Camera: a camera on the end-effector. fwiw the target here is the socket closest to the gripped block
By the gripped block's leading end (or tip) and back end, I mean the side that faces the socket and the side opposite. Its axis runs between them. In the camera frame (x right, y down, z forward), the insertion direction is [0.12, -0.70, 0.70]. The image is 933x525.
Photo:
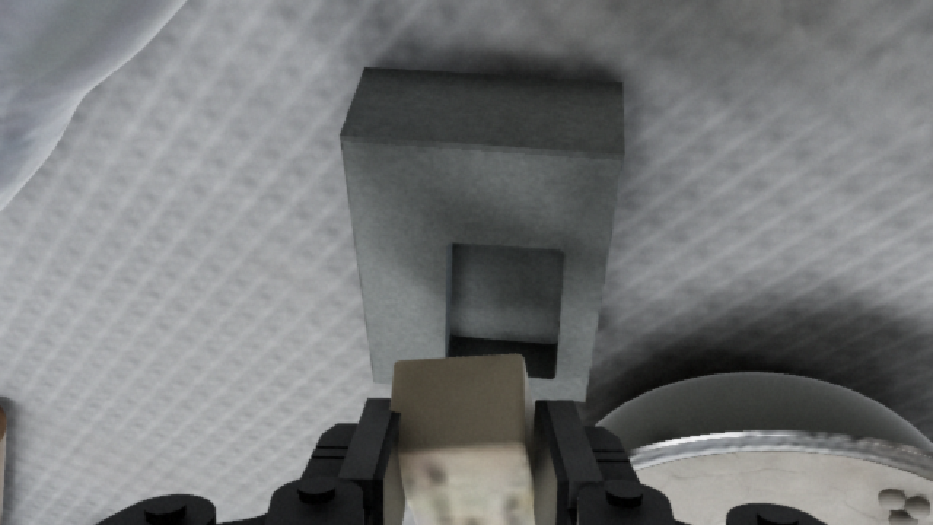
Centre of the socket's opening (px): [501, 315]
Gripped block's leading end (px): [470, 410]
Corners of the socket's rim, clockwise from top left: [440, 240], [569, 250], [555, 379], [445, 369]
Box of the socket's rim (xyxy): [440, 240, 569, 379]
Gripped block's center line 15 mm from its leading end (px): [469, 482]
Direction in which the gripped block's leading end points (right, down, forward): [0.02, -0.80, 0.60]
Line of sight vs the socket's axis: 49°
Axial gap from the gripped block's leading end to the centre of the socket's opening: 28.0 mm
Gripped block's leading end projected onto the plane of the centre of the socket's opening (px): [485, 305]
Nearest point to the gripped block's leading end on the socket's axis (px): [489, 420]
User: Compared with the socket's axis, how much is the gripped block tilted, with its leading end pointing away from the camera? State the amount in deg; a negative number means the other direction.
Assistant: -7
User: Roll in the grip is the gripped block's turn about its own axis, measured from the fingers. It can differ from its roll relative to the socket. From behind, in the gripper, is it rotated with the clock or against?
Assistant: against
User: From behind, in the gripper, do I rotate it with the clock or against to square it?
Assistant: with
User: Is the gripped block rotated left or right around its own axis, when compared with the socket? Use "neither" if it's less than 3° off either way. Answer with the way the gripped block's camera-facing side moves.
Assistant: Left
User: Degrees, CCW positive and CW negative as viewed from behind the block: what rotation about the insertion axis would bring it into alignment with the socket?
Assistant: -7°
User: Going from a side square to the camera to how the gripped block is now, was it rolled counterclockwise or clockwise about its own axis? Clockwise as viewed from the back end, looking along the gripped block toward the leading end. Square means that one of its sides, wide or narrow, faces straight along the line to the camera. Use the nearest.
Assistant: Counterclockwise
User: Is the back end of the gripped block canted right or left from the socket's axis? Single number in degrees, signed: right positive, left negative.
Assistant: +6
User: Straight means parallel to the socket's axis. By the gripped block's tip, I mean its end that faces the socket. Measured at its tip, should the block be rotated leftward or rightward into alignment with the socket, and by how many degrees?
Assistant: Rightward, 6°
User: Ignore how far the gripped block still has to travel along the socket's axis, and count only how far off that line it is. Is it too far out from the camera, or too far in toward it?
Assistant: Too far in toward the camera, 2.7 mm.
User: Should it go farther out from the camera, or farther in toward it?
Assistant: Farther out from the camera, 2.7 mm.
